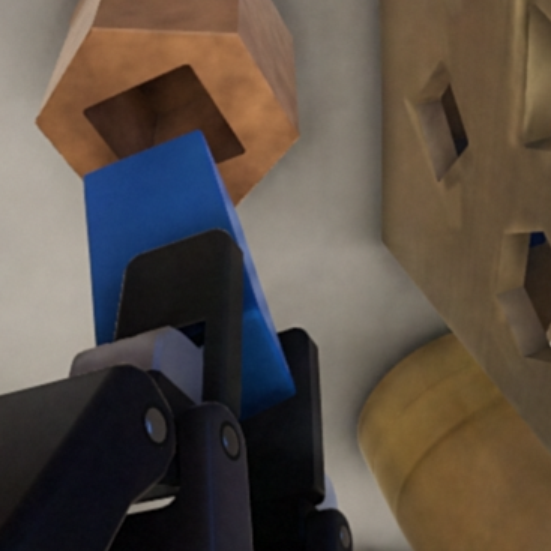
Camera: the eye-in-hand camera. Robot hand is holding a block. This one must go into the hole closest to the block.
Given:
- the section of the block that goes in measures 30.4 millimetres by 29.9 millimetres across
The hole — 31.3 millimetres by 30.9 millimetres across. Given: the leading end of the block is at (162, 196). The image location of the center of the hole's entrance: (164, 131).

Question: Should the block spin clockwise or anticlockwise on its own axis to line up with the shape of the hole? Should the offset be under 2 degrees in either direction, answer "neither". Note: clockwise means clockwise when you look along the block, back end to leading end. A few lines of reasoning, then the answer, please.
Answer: Across its leading end, its midline runs from (105, 218) to (220, 174)
Matched to the hole, that would run from (110, 225) to (216, 166)
So it's rolled about 10° clockwise
Answer: Anticlockwise
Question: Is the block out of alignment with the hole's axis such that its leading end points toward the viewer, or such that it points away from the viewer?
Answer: Away
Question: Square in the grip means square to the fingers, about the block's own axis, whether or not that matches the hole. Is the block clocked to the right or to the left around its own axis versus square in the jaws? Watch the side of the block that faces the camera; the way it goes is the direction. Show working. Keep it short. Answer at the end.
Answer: Across its leading end, its midline runs from (105, 218) to (220, 174)
Square in the fingers, that would run from (111, 225) to (215, 166)
So it's rolled about 10° to the right
Answer: Right
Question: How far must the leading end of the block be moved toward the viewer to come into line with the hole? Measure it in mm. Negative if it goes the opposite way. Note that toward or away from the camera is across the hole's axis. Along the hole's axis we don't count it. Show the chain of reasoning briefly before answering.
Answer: Leading end at (162, 196), hole at (164, 131)
Gap along the axis ≈ 15.7 mm
Pushed straight in, it lands at (168, 154)
Its miss has a component of 22.3 px away from the viewer
Scale that way ≈ 3.0 px/mm
Offset = 22.3 / 3.0 = 7.4 mm
Answer: 7.4
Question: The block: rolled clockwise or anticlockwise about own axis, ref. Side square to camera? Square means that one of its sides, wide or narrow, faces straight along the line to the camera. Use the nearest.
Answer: Anticlockwise
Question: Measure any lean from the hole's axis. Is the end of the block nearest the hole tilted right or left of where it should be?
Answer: left
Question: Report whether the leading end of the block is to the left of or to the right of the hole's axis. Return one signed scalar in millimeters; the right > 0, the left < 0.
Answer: 1.8
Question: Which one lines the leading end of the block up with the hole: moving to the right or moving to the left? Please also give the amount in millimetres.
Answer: Left, 1.8 mm
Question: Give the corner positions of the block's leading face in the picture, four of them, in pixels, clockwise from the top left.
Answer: (80, 173), (199, 126), (239, 217), (129, 259)
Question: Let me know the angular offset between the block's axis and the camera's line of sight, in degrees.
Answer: 37 degrees
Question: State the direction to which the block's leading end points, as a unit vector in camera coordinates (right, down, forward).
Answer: [-0.14, -0.49, 0.86]
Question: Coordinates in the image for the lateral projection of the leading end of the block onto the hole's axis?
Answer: (158, 173)
